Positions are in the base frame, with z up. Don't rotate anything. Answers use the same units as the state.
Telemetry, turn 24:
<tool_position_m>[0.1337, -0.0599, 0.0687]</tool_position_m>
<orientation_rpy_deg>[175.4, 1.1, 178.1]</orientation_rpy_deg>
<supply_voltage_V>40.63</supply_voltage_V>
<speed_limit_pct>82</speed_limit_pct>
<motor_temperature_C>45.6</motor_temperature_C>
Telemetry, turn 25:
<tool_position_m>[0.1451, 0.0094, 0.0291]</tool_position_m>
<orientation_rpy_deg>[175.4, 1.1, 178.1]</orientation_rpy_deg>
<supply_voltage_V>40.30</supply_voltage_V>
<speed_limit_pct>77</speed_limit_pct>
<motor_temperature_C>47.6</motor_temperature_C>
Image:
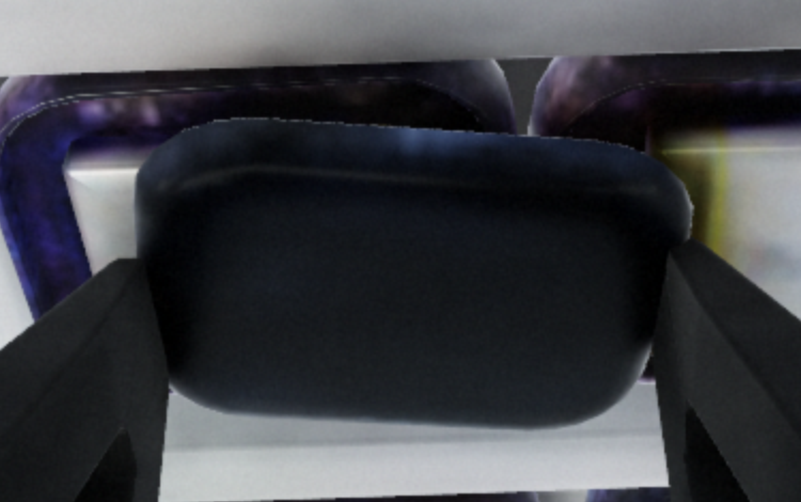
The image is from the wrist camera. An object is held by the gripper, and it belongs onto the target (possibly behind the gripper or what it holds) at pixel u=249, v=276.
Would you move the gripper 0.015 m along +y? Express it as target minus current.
[0.0000, 0.0150, 0.0000]
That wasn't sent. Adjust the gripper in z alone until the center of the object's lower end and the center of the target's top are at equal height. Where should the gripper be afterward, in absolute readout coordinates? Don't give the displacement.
[0.1451, 0.0094, 0.0255]
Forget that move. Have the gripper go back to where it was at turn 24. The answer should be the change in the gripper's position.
[-0.0114, -0.0693, 0.0396]
